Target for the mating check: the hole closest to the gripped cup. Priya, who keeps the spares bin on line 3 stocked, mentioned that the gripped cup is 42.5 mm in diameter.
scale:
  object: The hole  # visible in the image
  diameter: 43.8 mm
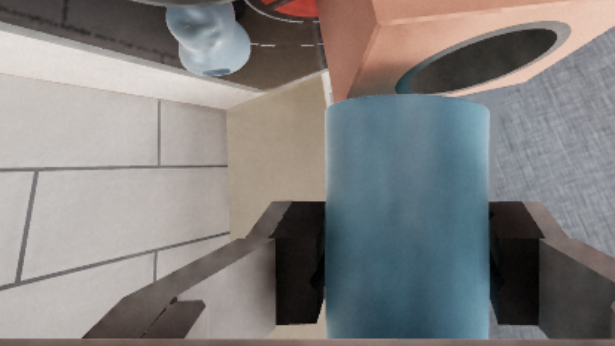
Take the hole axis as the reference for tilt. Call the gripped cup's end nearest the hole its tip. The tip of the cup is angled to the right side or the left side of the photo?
It is angled to the right side.
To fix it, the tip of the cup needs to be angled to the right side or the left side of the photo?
It needs to be angled to the left side.
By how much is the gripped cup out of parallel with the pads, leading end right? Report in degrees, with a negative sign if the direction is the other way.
0
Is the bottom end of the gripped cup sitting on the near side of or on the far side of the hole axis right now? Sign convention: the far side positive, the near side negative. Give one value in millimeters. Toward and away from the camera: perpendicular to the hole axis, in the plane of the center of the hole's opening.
-6
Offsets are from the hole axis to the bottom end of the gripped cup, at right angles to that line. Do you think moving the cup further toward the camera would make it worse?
Yes
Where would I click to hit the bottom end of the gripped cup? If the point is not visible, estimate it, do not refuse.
[407, 113]
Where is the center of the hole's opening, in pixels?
[481, 65]
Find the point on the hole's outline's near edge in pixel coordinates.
[483, 39]
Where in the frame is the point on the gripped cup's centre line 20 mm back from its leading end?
[407, 198]
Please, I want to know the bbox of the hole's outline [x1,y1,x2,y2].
[408, 28, 557, 93]
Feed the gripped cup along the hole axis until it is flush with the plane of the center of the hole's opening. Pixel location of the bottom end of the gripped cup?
[399, 86]
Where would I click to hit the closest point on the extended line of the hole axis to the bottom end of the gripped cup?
[491, 91]
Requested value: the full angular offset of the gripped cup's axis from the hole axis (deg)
15
